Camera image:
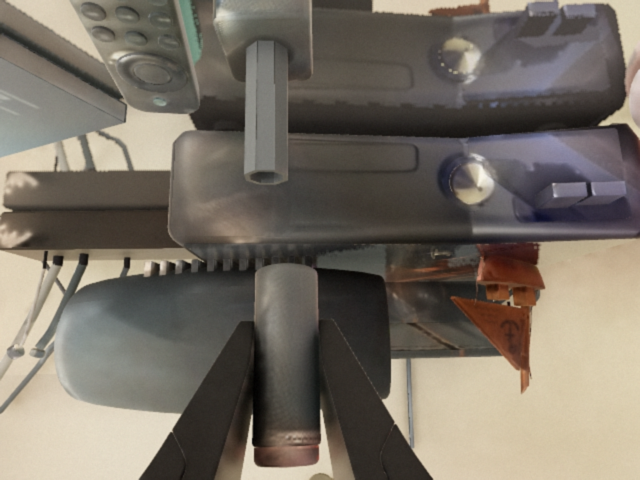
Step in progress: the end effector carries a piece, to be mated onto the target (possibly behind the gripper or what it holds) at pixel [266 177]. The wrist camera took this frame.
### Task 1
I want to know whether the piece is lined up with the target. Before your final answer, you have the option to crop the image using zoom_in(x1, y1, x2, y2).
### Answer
zoom_in(140, 100, 470, 430)
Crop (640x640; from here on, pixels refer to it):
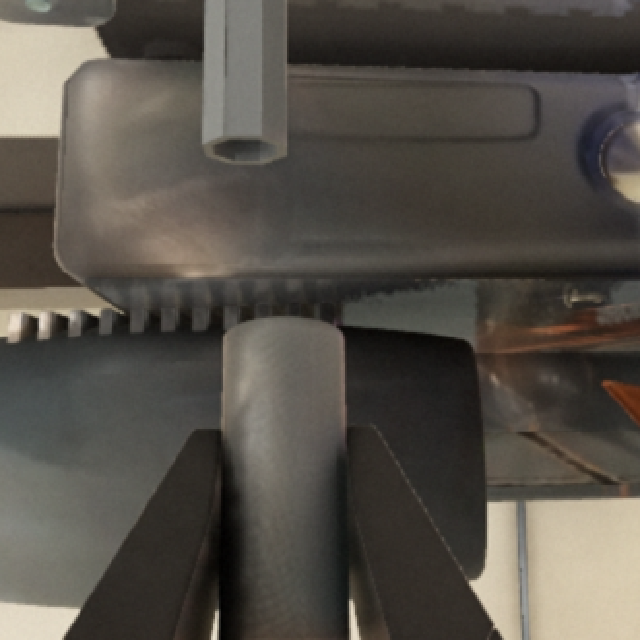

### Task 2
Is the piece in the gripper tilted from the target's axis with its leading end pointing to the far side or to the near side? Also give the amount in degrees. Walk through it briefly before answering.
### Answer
If it were straight, the piece would be seen about 82° from end-on
It's seen about 70° from end-on
Its tail end leans 82 - 70 = 12° to the near side, so its leading end points to the far side
So: far side, 12°

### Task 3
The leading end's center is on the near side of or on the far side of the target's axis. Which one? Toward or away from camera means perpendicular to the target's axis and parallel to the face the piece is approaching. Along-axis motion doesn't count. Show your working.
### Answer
Leading end at [284, 338], target at [245, 150]
Gap along the axis ≈ 27.4 mm
Pushed straight on, it lands at [283, 156]
Its miss has a component of 5.8 px to the far side
Scale that way ≈ 2.31 px/mm
Offset = 5.8 / 2.31 = 2.5 mm
So: far side

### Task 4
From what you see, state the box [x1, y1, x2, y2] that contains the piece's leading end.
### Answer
[223, 316, 343, 358]

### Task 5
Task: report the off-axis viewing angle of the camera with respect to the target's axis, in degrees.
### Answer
70°

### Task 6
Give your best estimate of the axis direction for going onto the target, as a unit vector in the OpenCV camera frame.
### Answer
[-0.02, -0.98, 0.21]

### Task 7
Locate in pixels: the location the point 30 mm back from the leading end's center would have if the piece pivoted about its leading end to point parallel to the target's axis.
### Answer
[284, 558]

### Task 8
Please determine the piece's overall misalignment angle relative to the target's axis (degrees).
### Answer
13°
